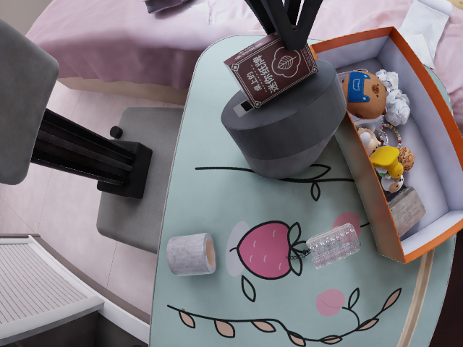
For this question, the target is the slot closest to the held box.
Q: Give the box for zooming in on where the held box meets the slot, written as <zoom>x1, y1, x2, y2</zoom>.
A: <zoom>210, 20, 370, 180</zoom>
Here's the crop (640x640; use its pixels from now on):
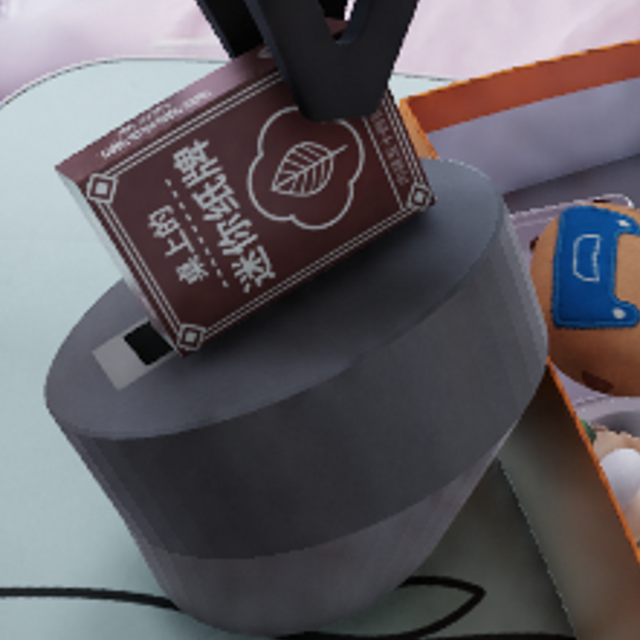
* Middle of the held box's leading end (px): [294, 264]
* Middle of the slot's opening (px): [260, 273]
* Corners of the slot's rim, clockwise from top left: [121, 337], [358, 195], [404, 212], [146, 367]
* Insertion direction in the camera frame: [0.51, 0.66, 0.55]
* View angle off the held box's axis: 64°
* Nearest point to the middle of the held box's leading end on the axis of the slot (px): [254, 263]
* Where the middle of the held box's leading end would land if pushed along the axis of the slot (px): [300, 275]
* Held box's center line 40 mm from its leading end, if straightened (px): [202, 92]
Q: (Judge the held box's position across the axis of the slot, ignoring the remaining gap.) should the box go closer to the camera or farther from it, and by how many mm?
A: farther from the camera, 10.7 mm
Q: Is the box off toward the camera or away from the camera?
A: toward the camera
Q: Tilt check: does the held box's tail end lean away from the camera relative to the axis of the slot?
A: No
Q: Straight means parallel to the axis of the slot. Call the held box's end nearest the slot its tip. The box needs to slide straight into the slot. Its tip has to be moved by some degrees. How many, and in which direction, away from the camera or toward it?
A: 4 degrees, toward the camera.
